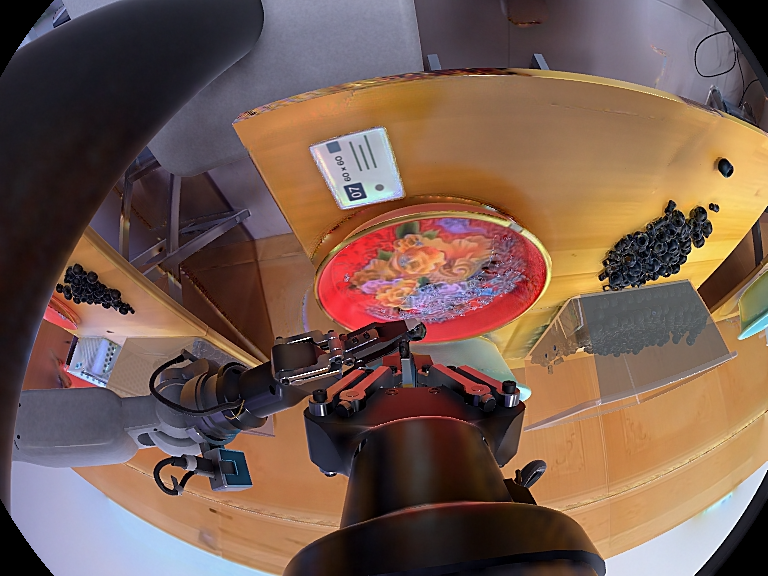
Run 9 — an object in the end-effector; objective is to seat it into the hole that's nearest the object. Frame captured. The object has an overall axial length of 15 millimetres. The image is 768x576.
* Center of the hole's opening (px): (416, 338)
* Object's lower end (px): (403, 339)
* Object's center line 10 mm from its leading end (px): (404, 352)
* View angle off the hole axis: 68°
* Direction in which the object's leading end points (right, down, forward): [-0.03, -0.94, 0.33]
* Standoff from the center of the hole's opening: 7.1 mm
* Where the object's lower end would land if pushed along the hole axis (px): (403, 331)
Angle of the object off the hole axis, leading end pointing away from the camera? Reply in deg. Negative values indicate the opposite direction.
-13
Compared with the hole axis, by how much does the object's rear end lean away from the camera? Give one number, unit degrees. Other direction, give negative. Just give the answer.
13
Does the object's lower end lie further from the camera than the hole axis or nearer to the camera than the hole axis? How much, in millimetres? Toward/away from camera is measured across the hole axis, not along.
Can't tell exactly from this view: somewhere between 20.0 mm nearer and 10.0 mm nearer. A closer look or another angle would help.
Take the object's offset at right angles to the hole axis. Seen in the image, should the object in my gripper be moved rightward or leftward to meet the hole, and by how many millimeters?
Rightward, 10.1 mm
